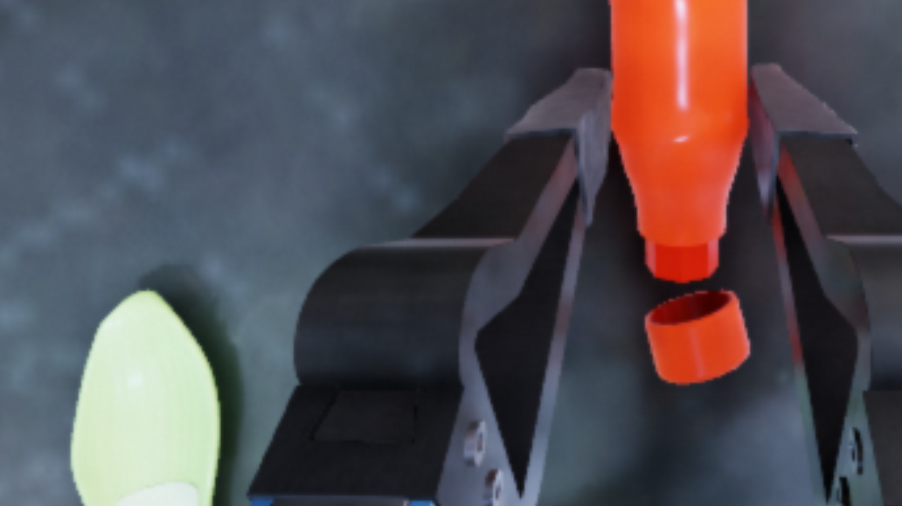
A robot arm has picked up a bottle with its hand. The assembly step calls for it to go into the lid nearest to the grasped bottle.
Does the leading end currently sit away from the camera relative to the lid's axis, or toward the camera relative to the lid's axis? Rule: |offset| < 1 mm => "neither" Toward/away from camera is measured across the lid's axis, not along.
away
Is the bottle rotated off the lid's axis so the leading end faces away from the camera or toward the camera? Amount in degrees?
15 degrees away
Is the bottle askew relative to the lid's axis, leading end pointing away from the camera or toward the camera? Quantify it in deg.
15 degrees away
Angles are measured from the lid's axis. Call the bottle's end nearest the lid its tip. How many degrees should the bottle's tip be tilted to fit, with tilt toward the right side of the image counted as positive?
12°
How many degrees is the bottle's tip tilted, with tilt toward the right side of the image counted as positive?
-12°
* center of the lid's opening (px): [690, 307]
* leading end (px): [682, 264]
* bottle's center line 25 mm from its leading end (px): [680, 157]
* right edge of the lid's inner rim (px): [729, 296]
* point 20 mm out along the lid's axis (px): [666, 216]
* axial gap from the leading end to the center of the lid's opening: 7.8 mm
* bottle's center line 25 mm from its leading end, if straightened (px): [654, 154]
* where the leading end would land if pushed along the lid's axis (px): [691, 298]
